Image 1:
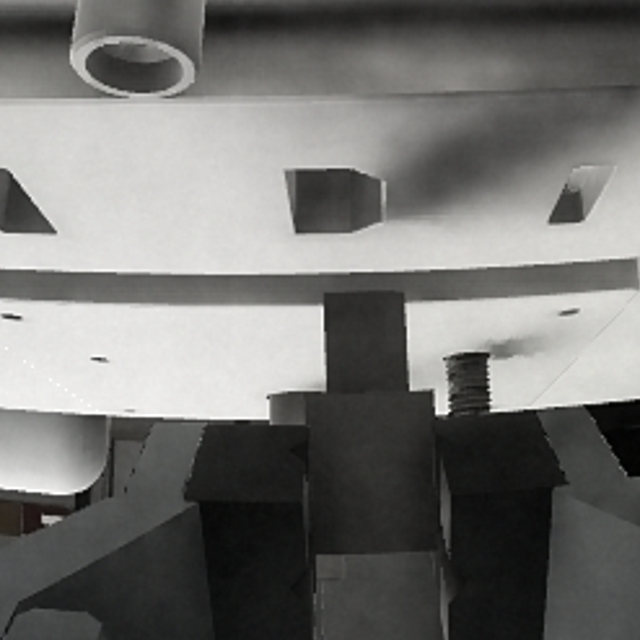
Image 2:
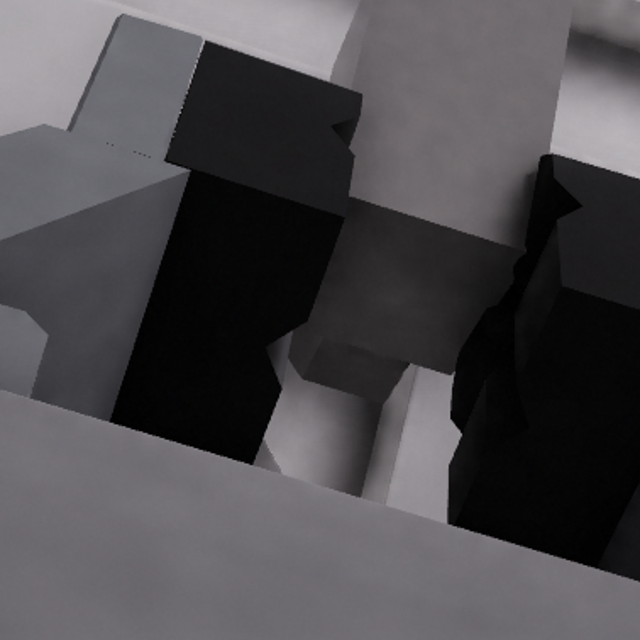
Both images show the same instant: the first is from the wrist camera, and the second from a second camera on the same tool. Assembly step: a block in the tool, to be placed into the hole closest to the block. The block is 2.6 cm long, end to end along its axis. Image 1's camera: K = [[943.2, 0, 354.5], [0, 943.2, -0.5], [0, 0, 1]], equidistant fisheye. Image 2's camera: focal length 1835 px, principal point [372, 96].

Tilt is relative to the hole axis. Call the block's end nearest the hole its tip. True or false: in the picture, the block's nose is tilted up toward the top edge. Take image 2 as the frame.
False

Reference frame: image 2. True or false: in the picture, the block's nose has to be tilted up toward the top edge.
True

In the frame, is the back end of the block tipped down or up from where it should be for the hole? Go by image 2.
up

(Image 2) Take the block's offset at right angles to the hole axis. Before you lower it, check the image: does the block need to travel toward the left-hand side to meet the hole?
No

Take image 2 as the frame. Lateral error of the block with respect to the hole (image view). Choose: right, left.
Left

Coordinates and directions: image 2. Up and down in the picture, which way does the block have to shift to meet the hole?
Down

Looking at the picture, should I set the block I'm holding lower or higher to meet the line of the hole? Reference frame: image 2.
lower

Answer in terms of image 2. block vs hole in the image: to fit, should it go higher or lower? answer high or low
low

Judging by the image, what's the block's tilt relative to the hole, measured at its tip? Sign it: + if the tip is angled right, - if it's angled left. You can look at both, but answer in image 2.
-2°

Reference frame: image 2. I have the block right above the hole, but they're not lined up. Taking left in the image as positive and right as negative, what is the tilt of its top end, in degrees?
-2°

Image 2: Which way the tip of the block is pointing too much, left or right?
It points too much to the left.
